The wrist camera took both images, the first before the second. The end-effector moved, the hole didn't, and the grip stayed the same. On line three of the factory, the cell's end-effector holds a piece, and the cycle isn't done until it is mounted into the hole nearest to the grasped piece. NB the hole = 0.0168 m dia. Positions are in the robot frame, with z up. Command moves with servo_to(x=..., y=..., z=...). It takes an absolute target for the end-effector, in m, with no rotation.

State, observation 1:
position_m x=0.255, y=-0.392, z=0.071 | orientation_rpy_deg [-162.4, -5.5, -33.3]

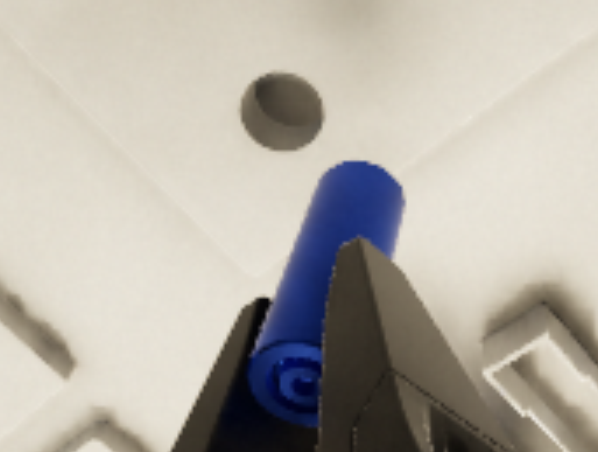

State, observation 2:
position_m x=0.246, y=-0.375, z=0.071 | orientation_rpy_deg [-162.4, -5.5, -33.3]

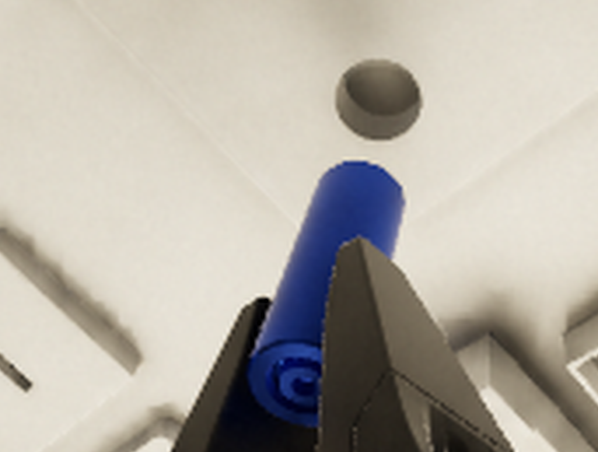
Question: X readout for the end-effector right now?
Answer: 0.246

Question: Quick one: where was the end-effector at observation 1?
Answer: x=0.255, y=-0.392, z=0.071

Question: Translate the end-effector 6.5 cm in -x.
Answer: servo_to(x=0.181, y=-0.375, z=0.071)
